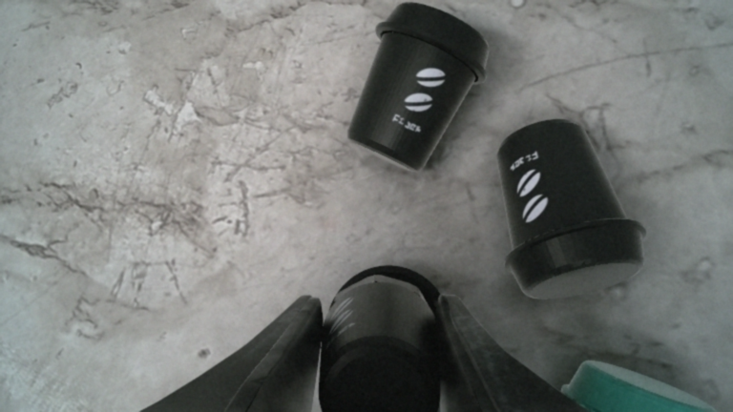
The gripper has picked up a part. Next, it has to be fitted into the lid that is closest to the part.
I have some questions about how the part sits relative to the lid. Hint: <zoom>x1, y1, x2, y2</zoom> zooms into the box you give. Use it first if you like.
<zoom>280, 200, 490, 410</zoom>
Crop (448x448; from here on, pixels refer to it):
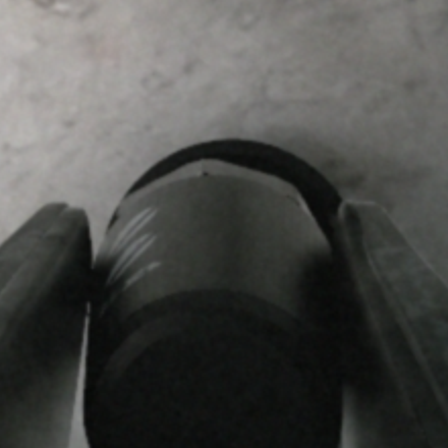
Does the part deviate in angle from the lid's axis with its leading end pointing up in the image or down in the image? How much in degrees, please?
23° up
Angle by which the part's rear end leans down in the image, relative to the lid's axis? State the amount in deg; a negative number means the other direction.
23
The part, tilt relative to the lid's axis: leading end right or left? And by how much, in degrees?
9° left
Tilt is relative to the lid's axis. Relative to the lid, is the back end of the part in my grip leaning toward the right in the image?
Yes
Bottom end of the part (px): (216, 272)
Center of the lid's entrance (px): (229, 274)
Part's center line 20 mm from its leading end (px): (214, 335)
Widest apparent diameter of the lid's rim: 246 px
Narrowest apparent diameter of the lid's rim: 235 px
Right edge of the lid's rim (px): (351, 273)
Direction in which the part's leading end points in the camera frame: [0.03, -0.15, 0.99]
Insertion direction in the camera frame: [0.20, 0.24, 0.95]
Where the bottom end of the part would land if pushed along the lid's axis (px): (225, 274)
